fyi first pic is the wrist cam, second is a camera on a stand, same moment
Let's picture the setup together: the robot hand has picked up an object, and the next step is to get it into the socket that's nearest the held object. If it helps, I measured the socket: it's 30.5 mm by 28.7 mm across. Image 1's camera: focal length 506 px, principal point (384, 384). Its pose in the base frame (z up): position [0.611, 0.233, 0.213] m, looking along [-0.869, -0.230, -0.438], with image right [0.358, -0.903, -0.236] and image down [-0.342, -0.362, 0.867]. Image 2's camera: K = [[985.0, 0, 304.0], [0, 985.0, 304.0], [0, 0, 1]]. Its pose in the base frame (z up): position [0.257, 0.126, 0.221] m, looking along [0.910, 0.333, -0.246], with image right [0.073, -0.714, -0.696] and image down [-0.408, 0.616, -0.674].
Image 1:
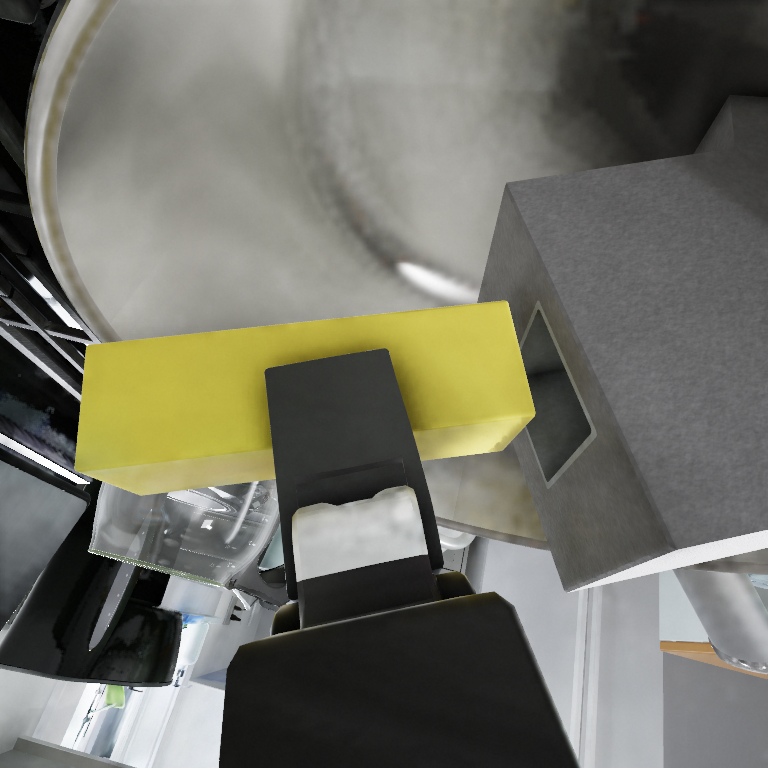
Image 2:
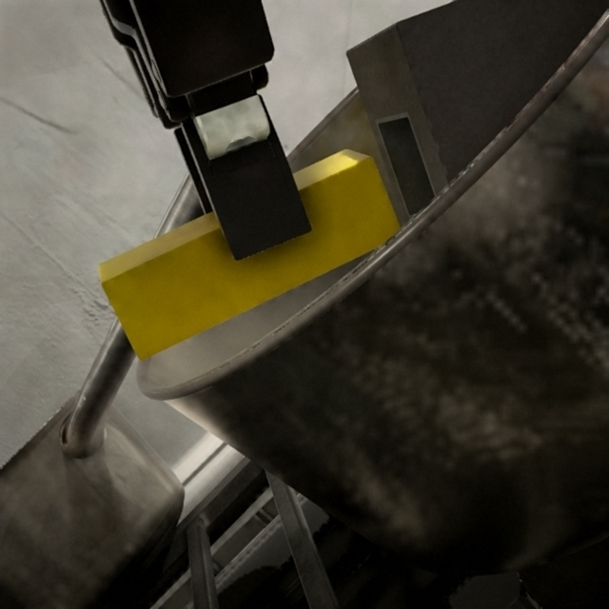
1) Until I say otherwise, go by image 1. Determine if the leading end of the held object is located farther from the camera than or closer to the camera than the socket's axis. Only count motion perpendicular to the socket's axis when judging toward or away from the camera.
closer

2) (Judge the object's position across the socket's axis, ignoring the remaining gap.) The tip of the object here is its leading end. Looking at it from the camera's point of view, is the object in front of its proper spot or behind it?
front

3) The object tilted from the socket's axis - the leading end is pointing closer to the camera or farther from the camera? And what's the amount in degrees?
closer, 1 deg

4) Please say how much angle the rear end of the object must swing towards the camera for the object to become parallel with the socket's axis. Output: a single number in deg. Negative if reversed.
1

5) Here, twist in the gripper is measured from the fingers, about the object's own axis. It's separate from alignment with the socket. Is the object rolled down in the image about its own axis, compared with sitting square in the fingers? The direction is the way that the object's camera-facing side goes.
yes

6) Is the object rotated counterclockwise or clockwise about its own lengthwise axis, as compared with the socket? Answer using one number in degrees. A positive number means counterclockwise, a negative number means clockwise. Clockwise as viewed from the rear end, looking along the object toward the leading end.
-7

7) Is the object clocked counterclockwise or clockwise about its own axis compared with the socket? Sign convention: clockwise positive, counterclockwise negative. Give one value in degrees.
7

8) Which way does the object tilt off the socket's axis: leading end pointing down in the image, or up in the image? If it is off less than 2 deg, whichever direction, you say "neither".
down

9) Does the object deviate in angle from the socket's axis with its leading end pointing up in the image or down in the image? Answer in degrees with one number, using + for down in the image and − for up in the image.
4

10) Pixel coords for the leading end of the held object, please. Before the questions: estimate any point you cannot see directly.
(505, 380)

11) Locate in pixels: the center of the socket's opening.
(543, 400)

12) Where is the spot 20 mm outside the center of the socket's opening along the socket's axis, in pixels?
(455, 417)

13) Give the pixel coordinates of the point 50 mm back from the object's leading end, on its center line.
(266, 408)

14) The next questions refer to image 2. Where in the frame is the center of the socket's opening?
(408, 169)

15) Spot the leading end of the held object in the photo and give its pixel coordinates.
(374, 190)

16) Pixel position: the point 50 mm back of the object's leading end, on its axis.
(216, 265)

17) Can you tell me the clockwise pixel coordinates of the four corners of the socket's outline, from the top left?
(377, 123), (407, 116), (442, 219), (409, 215)

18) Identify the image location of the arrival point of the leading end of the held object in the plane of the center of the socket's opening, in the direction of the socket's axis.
(404, 179)

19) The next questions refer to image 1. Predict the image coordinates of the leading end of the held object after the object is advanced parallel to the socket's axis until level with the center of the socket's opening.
(548, 372)

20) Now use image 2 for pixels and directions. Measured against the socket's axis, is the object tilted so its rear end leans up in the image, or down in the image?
down

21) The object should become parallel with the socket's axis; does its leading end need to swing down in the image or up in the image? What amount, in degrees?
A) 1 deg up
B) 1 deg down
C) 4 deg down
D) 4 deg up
C
